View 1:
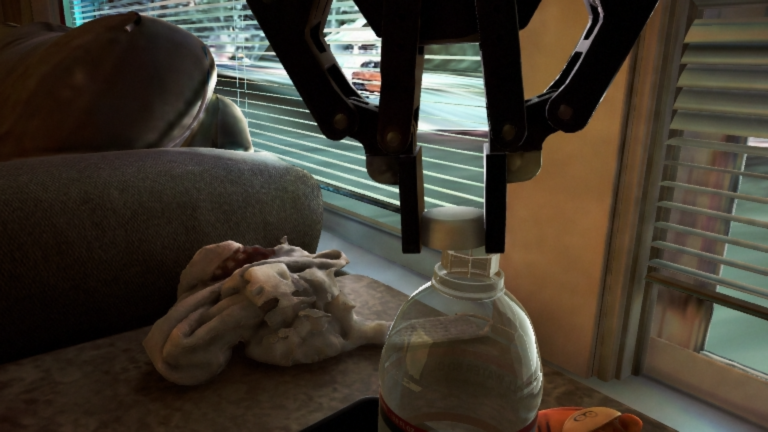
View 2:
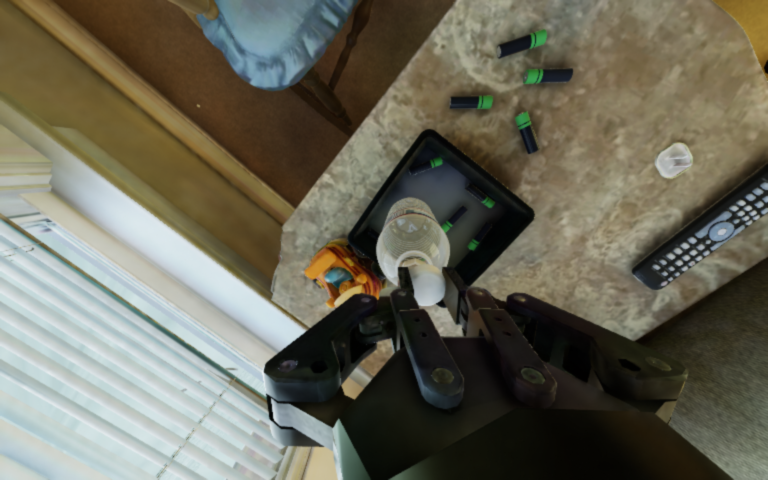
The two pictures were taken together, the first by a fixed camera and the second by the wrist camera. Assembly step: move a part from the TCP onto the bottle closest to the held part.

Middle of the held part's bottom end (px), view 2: (424, 281)
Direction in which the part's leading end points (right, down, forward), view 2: [-0.01, -0.33, 0.95]

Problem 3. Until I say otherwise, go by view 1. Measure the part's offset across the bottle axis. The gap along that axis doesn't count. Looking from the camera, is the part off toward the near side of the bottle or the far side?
Far side

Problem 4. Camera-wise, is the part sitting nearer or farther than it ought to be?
farther
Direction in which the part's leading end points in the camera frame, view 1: [0.05, 0.97, 0.23]
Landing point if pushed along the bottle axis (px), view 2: (424, 280)
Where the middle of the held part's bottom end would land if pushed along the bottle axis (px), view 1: (453, 244)

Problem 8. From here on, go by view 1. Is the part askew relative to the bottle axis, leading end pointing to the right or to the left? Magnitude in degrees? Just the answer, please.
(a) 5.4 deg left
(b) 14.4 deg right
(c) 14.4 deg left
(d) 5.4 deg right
d

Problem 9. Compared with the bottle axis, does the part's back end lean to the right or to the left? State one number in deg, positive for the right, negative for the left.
-5.4
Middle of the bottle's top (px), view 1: (471, 248)
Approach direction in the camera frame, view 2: [0.08, -0.29, 0.95]
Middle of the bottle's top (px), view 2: (414, 276)

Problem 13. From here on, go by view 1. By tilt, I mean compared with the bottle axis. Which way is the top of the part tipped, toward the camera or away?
away

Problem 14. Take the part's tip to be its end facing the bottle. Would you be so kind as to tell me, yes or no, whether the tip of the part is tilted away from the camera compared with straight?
No
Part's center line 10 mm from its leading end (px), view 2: (426, 289)
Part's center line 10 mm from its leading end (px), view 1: (453, 215)

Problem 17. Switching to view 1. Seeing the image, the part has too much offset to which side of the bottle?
The left

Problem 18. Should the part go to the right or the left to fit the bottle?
It should go to the right.
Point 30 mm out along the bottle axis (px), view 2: (416, 299)
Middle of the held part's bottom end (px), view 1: (454, 240)
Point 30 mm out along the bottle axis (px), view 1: (478, 170)
